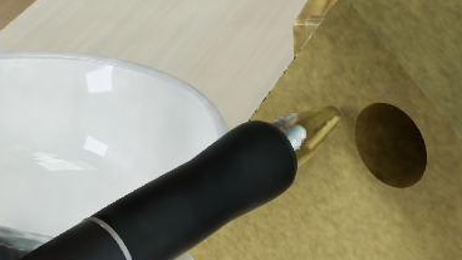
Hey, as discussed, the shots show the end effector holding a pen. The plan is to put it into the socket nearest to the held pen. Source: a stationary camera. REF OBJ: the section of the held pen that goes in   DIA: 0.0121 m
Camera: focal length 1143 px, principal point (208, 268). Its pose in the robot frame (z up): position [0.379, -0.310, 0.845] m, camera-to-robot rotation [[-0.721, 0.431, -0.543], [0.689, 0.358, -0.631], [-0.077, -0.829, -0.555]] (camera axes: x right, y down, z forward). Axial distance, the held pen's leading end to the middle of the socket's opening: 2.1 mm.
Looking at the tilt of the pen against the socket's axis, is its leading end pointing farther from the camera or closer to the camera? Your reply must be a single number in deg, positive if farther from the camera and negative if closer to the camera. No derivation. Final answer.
-3
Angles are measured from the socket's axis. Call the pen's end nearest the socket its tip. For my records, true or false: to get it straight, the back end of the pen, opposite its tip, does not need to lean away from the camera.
True
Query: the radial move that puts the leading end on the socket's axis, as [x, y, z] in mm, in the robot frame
[0.0, 9.2, -3.5]
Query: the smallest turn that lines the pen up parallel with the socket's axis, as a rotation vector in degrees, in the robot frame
[0, -4, 1]
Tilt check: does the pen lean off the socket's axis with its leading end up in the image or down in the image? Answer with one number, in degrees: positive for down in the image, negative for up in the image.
-3
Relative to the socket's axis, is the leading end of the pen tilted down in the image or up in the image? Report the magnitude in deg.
Up, 3 deg
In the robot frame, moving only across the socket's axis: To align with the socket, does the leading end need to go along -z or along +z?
-z
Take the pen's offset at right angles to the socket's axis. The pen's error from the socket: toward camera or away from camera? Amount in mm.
Away from camera, 5 mm.
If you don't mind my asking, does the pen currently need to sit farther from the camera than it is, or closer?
closer
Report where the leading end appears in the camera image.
(335, 113)
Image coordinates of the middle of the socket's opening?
(389, 145)
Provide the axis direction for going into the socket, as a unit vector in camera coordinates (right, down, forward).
[0.72, -0.43, 0.54]
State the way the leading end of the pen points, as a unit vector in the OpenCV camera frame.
[0.72, -0.48, 0.50]
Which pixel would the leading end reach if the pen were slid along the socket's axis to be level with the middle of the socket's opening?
(343, 108)
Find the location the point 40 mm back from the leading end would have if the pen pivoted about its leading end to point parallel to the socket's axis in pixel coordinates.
(141, 217)
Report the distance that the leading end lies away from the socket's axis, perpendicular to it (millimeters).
10 mm
